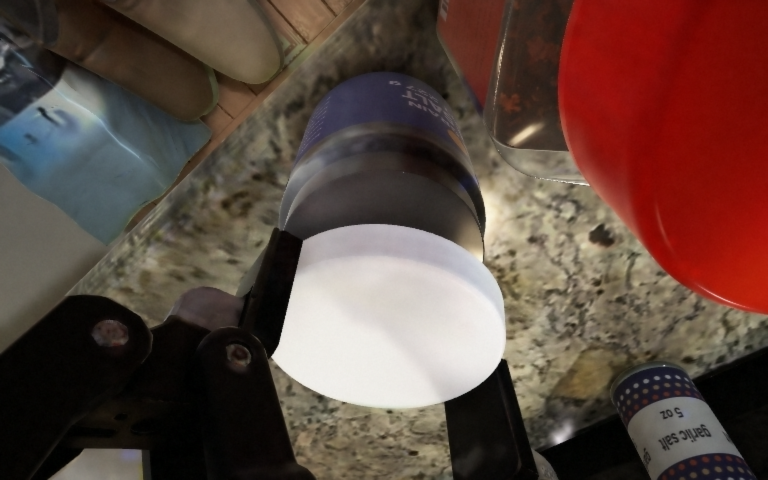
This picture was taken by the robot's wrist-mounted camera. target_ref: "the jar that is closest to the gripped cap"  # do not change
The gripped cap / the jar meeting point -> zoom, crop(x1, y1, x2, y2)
crop(210, 40, 580, 410)
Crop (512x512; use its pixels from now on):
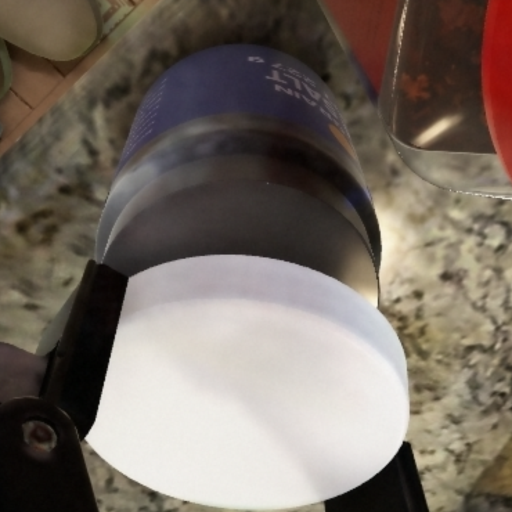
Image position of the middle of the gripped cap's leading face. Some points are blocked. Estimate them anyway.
x=240, y=377
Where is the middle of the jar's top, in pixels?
x=238, y=309
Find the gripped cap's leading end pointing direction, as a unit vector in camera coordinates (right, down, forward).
[0.10, -0.66, 0.74]
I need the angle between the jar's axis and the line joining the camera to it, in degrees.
37
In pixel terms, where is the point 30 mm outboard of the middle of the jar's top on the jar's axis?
x=240, y=418
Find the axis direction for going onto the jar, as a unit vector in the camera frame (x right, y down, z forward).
[-0.02, -0.57, 0.82]
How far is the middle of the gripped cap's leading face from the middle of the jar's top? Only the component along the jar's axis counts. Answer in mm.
8.7 mm
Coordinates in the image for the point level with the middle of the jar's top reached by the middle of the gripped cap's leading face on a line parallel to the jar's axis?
x=239, y=349
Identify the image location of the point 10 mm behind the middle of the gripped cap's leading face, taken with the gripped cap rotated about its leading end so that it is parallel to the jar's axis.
x=241, y=413
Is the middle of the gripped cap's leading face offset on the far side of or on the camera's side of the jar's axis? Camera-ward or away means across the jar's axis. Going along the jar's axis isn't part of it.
far side
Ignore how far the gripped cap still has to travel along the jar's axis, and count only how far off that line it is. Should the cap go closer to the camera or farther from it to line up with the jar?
Closer
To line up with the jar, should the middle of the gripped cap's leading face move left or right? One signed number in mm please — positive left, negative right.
0.1
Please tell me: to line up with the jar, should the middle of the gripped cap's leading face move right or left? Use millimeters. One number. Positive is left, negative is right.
0.1
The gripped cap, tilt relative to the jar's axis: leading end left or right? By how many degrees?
7 degrees right
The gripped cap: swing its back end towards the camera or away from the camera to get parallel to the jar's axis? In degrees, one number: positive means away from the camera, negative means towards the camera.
-7
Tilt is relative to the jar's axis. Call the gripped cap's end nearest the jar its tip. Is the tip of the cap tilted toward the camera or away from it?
toward
